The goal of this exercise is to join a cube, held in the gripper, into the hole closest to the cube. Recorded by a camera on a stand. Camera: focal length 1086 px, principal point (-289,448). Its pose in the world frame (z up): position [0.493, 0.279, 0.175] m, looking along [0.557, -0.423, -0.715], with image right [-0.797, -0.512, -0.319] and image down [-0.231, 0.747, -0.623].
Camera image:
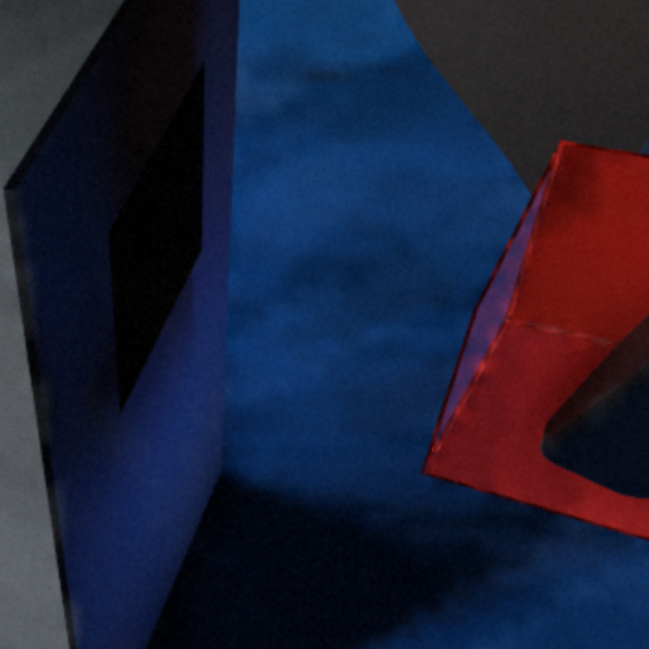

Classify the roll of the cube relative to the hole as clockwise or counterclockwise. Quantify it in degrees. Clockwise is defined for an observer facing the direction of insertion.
Counterclockwise, 1°
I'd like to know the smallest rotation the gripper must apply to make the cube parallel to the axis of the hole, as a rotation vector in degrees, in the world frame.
[0, 8, 1]
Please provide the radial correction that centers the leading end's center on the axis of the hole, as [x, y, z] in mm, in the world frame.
[0.0, 13.6, 17.4]
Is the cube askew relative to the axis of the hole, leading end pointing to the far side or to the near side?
Near side
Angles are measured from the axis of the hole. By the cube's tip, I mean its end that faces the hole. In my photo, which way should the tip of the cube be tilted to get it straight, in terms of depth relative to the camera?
Away from the camera
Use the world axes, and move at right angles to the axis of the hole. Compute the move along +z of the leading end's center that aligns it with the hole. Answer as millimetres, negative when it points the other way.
17.4
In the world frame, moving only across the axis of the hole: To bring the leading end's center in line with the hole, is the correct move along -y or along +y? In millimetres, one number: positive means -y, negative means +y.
-13.6
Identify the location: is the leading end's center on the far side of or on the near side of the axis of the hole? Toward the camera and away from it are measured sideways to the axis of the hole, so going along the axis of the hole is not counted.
Far side
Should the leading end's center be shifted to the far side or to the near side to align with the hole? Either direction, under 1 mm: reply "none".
Near side
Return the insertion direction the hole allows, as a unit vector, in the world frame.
[1.00, 0.00, 0.00]
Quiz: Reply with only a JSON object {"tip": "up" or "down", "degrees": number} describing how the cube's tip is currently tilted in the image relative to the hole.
{"tip": "up", "degrees": 6}
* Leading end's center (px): (487,311)
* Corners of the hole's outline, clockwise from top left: (204,60), (201,249), (119,415), (108,232)
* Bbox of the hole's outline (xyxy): [108, 60, 204, 415]
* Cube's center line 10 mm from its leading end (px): (589,335)
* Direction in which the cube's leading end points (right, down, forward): [-0.83, -0.33, 0.45]
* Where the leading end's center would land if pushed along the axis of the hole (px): (198,272)
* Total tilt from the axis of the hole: 8°
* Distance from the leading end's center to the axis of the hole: 22.1 mm
